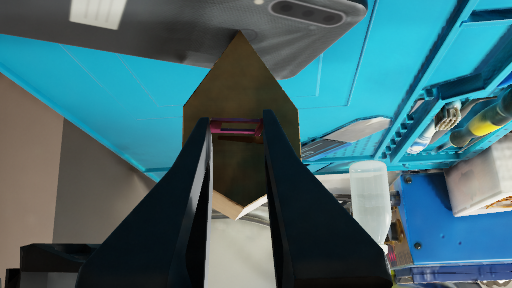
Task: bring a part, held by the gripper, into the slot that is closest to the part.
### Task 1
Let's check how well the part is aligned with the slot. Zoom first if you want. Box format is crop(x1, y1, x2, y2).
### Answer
crop(160, 50, 300, 190)
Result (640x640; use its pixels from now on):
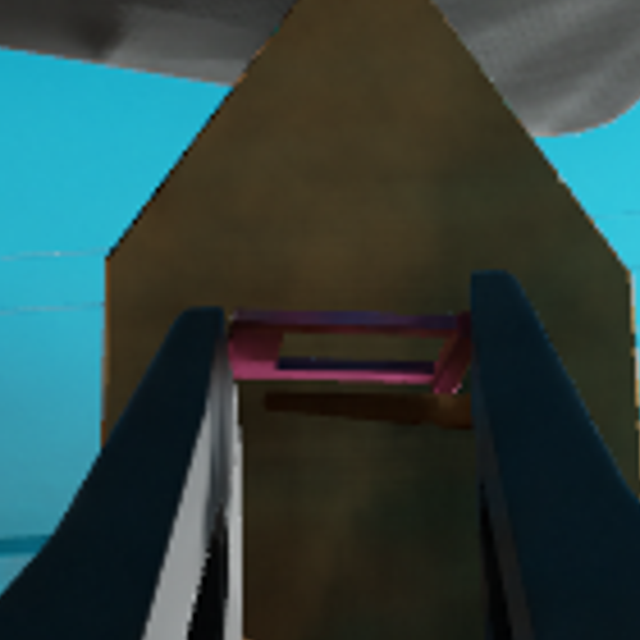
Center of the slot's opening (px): [378, 411]
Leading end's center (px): [339, 380]
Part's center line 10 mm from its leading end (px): [355, 337]
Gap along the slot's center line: 11.1 mm
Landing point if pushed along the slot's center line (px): [324, 422]
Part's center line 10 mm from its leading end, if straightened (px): [353, 338]

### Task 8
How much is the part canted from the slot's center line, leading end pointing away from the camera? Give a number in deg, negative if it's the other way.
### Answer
-0.7

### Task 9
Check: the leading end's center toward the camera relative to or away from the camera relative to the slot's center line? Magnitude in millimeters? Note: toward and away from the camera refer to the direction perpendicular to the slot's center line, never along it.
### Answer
Toward, 2.7 mm

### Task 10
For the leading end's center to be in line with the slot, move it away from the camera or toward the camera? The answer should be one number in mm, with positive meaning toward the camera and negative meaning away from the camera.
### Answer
-2.7
